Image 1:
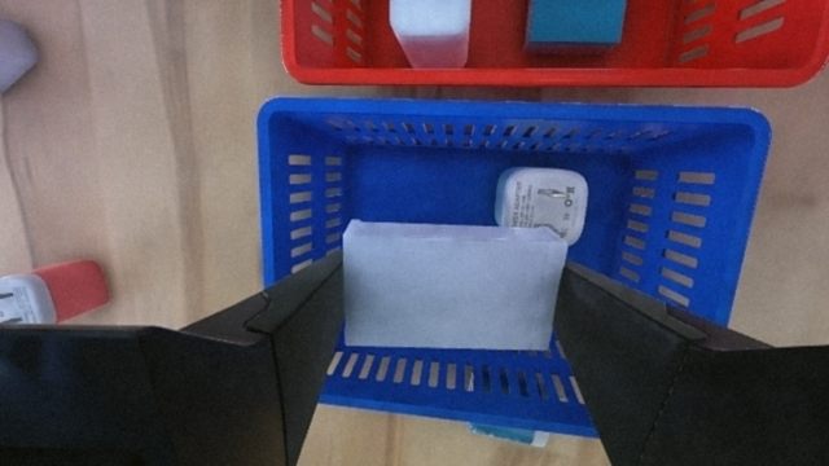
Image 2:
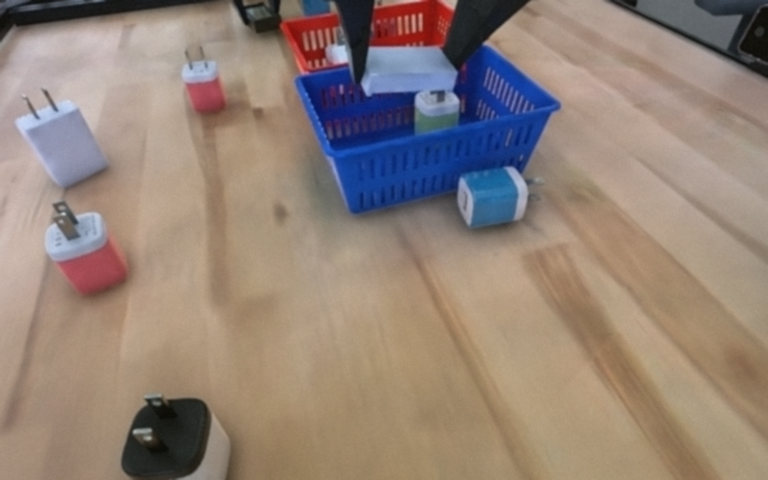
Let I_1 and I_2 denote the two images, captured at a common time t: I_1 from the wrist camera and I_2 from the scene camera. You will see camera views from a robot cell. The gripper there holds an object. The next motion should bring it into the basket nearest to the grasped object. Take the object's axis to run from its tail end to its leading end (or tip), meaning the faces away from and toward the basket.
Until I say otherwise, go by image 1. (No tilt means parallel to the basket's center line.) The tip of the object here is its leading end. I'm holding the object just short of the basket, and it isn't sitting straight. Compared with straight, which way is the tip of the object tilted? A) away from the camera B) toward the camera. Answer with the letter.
B
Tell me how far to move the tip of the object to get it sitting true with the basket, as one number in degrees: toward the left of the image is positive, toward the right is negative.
-8°
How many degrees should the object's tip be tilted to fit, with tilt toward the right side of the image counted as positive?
8°
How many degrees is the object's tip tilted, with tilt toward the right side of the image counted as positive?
-8°
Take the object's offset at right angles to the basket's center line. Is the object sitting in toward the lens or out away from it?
in
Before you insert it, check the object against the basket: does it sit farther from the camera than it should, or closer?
Closer
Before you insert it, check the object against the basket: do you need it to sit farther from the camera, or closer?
Farther
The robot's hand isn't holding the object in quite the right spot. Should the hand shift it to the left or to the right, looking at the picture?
It should shift it to the right.
